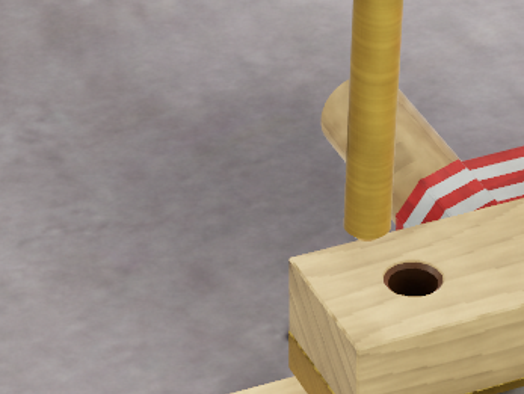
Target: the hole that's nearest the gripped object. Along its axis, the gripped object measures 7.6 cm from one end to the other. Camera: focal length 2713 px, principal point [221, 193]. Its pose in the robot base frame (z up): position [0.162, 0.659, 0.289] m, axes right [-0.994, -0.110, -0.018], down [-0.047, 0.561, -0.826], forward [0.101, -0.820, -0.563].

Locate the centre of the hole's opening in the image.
[413, 278]
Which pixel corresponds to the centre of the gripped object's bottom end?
[366, 233]
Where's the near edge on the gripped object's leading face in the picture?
[366, 248]
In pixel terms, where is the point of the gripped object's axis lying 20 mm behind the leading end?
[373, 103]
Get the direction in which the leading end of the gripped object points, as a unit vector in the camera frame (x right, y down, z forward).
[-0.01, 0.80, 0.59]
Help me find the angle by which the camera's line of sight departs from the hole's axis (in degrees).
54
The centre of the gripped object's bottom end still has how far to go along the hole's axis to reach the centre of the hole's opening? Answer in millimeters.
11 mm
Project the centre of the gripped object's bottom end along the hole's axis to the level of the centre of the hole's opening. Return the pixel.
[365, 302]
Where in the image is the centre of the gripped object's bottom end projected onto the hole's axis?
[415, 209]
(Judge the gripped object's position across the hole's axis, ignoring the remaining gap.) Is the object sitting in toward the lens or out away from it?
in
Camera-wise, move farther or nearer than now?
Farther
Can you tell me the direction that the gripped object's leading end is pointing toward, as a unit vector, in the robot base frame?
[0.03, -0.03, -1.00]
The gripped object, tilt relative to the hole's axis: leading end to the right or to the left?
left
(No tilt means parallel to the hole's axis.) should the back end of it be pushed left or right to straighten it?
left
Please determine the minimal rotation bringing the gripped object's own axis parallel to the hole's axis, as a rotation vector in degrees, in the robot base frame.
[2, 2, 0]
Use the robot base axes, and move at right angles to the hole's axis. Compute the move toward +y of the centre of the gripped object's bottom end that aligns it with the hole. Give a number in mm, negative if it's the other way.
-6
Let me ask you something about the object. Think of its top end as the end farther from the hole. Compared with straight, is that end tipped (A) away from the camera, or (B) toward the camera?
B
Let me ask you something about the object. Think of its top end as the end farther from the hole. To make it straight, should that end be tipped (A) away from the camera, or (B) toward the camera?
A
